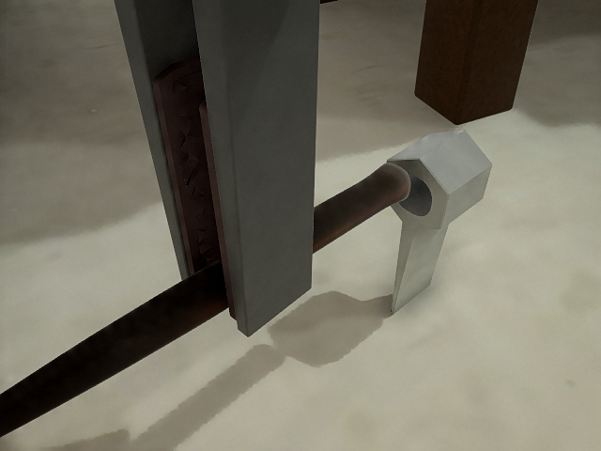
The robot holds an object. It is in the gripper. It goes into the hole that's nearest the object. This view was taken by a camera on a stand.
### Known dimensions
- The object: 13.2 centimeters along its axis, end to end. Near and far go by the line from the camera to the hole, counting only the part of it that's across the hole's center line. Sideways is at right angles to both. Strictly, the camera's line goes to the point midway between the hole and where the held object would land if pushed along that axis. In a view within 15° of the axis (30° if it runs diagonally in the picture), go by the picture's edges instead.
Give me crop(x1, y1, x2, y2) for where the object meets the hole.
crop(260, 90, 450, 280)
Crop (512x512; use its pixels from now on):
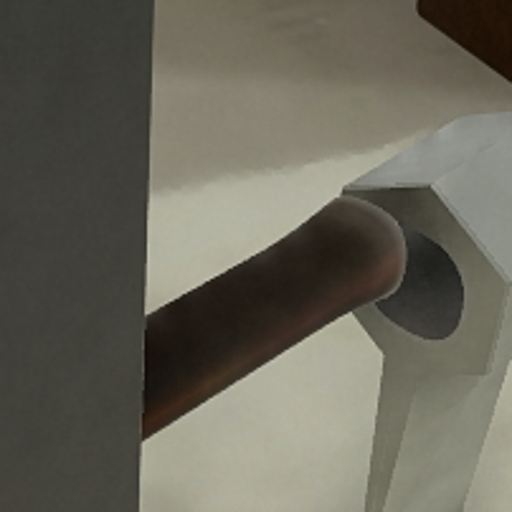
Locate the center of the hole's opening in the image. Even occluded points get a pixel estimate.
(412, 282)
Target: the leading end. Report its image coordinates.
(368, 243)
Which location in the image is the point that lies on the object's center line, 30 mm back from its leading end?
(187, 350)
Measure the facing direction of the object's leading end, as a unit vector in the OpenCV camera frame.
[0.68, -0.39, 0.62]
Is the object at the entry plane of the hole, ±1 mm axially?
No
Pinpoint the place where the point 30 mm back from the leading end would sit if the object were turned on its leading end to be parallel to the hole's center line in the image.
(174, 366)
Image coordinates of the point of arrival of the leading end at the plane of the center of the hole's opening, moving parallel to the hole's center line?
(399, 223)
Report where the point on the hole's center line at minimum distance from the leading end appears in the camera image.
(382, 302)
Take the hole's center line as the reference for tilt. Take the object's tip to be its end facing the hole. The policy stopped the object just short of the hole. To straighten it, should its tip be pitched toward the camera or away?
Its tip should be pitched toward the camera.
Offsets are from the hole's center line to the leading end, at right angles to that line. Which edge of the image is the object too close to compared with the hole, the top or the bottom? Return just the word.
top
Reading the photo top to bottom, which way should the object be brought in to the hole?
Toward the bottom
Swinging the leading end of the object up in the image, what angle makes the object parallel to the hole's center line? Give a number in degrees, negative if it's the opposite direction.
1
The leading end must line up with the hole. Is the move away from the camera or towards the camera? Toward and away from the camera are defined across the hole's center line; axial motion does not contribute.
Away
